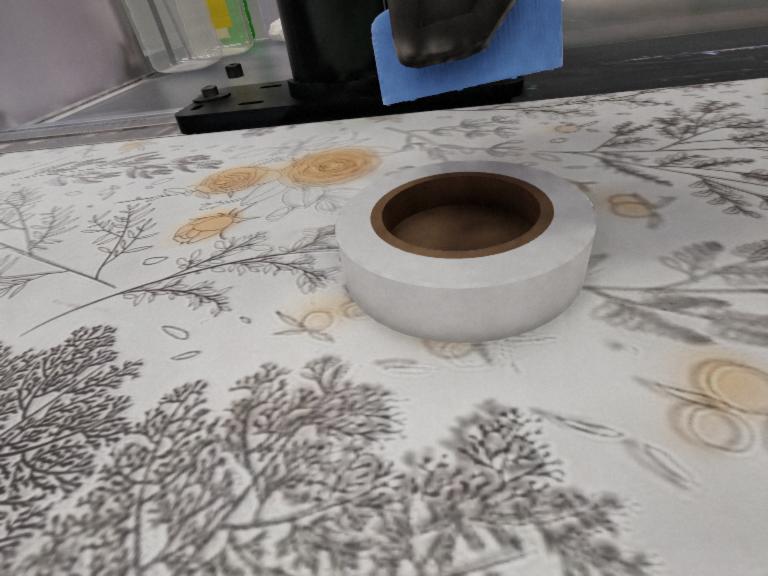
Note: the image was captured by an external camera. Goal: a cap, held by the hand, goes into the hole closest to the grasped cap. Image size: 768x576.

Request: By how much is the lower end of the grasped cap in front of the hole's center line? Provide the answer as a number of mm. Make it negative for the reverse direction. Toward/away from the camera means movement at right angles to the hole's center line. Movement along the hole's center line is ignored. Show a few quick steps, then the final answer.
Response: Lower end at (468, 88), hole at (458, 208)
Gap along the axis ≈ 26.0 mm
Pushed straight in, it lands at (467, 212)
Its miss has a component of 4.5 px toward the viewer
Scale that way ≈ 2.09 px/mm
Offset = 4.5 / 2.09 = 2.2 mm
So: 2.2

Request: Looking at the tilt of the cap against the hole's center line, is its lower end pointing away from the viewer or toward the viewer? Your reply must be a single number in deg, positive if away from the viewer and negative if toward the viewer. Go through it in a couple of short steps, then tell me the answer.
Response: If it were straight, the cap would be seen about 77° from end-on
It's seen about 90° from end-on
Its upper end leans 90 - 77 = 13° away from the viewer, so its lower end points toward the viewer
So: -13

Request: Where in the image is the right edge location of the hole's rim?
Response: (539, 205)

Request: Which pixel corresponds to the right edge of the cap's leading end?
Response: (561, 68)

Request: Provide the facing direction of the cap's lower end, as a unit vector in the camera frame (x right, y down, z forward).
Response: [0.20, 0.89, 0.40]
